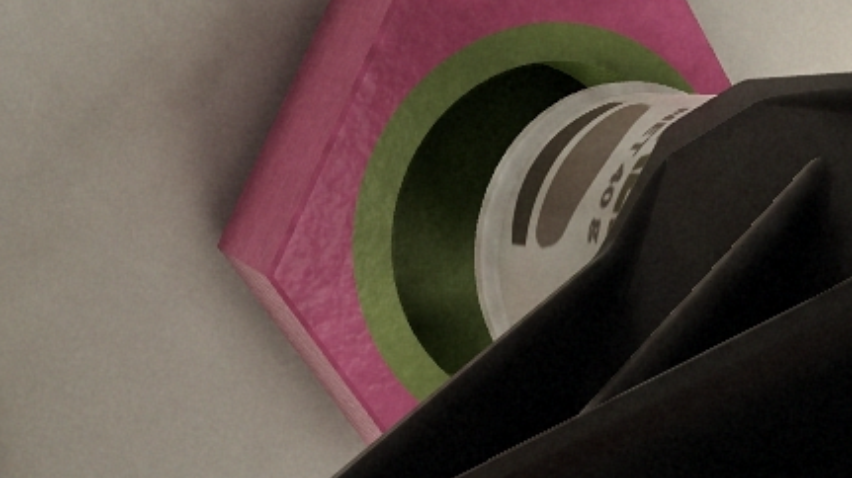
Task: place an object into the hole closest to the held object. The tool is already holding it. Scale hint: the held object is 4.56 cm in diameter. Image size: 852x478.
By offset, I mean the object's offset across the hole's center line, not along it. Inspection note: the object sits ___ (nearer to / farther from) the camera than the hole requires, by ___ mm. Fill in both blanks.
Farther from, 8.6 mm
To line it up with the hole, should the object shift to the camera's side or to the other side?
the camera's side
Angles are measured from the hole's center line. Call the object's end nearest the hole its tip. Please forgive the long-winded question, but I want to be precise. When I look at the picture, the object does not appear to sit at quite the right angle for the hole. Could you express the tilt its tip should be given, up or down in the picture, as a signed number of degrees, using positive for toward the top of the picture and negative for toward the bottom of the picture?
+5°
